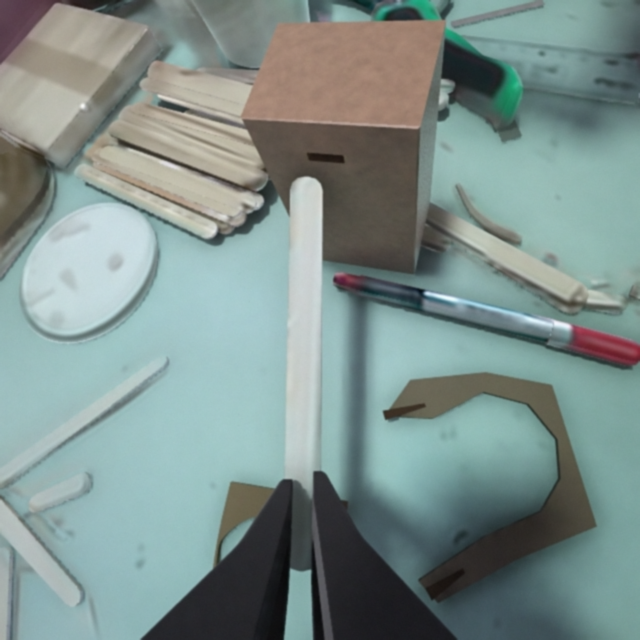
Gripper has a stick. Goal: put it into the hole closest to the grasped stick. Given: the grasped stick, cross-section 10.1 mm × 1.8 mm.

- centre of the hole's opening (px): (325, 158)
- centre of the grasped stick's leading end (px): (306, 177)
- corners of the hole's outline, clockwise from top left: (306, 152), (343, 155), (345, 163), (308, 160)
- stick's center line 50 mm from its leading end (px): (304, 335)
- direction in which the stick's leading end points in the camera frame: [0.01, -0.98, 0.18]
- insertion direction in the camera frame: [0.26, -0.93, 0.27]
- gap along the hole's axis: 5.3 mm
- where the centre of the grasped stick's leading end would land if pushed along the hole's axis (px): (311, 164)
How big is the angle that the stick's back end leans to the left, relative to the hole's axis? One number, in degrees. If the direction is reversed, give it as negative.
-16
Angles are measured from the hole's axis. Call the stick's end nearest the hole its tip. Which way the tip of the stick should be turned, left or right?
It should be turned to the right.
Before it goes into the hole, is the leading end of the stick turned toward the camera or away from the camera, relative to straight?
toward
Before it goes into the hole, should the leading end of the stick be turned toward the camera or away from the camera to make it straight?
away
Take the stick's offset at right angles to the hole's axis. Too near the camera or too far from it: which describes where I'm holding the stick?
Too far from it.
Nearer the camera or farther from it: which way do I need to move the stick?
Nearer the camera.
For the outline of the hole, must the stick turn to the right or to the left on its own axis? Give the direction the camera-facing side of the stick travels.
left
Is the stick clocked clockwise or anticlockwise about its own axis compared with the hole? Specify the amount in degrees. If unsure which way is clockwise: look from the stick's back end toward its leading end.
clockwise, 14°
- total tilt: 16°
